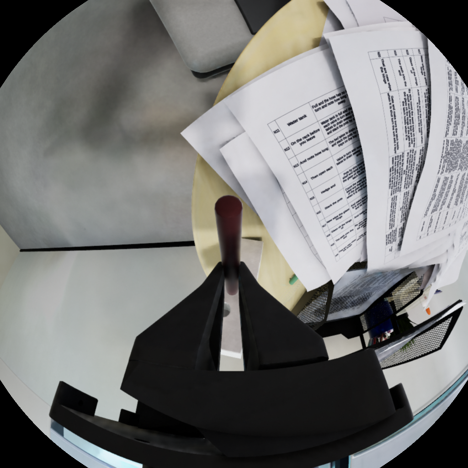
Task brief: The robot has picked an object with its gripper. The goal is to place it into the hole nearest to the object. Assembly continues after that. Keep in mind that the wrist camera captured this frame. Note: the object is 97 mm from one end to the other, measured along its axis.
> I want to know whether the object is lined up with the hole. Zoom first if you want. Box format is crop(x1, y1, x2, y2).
crop(170, 240, 280, 350)
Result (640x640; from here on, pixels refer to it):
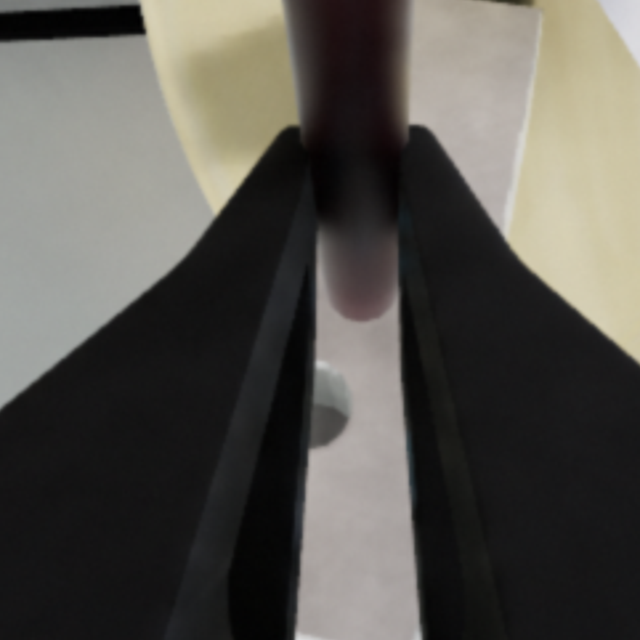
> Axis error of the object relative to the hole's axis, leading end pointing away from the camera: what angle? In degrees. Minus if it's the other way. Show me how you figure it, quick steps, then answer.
Leading end at [362, 284]
50 mm back along its center line: [354, 126]
If it were straight, that would be at [342, 58]
The difference has a component of 65.0 px closer to the camera
At about 7.97 px/mm, that's 65.0 / 7.97 = 8.2 mm
Its rear end leans asin(8.2 / 50) = 9° that way, so its leading end points farther from the camera
=> 9
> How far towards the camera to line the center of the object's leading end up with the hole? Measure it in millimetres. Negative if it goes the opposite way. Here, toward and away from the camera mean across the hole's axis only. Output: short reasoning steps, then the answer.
Leading end at [362, 284], hole at [307, 403]
Gap along the axis ≈ 16.4 mm
Pushed straight in, it lands at [366, 333]
Its miss has a component of 60.8 px farther from the camera
Scale that way ≈ 6.08 px/mm
Offset = 60.8 / 6.08 = 10.0 mm
=> 10.0
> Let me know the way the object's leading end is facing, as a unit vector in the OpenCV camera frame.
[0.01, 0.57, 0.82]
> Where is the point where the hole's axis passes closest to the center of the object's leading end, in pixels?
[297, 360]
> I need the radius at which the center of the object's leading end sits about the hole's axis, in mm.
14.3
